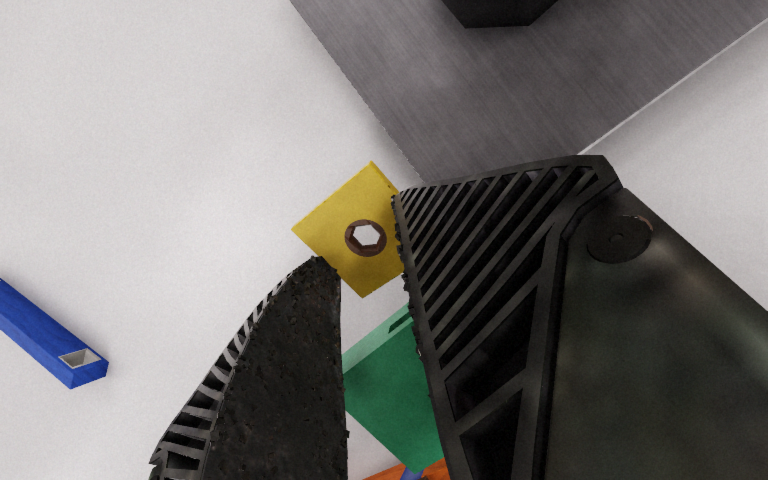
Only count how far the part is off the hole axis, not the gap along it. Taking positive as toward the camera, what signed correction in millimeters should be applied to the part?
+6.8 mm
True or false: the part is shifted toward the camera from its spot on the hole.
False
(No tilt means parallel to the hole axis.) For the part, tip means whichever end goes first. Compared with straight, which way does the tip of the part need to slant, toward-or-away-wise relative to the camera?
Toward the camera
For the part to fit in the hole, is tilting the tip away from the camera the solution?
No
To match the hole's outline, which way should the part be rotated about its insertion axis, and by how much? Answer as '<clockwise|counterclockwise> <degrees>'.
counterclockwise 6
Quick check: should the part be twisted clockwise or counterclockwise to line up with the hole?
counterclockwise
